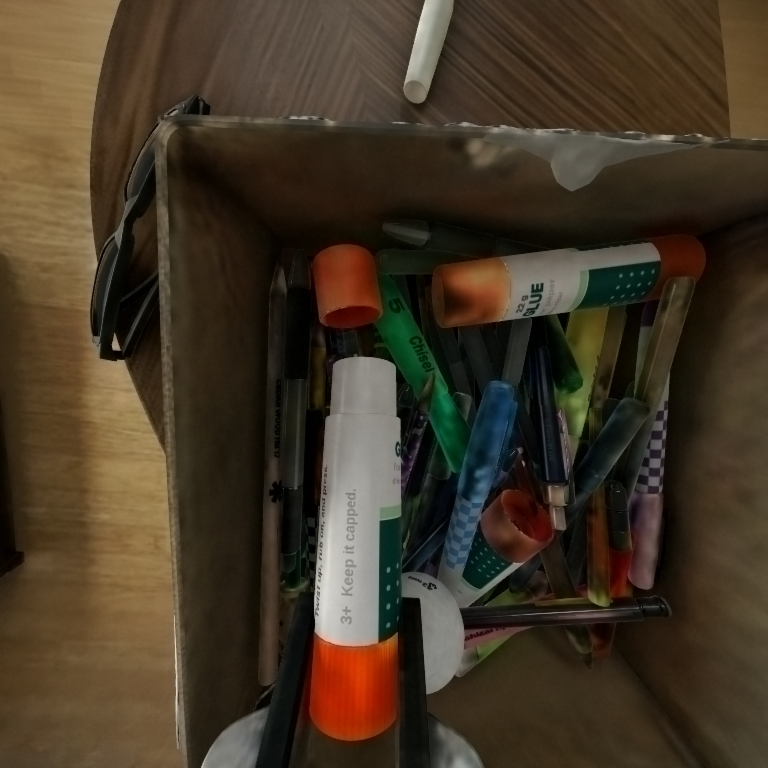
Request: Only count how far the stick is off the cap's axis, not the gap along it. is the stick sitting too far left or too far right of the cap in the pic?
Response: too far right
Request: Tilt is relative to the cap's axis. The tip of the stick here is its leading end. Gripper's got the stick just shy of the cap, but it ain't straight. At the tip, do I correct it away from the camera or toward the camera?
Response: Toward
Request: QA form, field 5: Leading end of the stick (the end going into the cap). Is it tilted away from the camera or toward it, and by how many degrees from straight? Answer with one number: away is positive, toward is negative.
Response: 9°
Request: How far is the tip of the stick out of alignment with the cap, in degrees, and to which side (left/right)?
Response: 10 degrees, right
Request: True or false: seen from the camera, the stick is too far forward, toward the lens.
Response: True
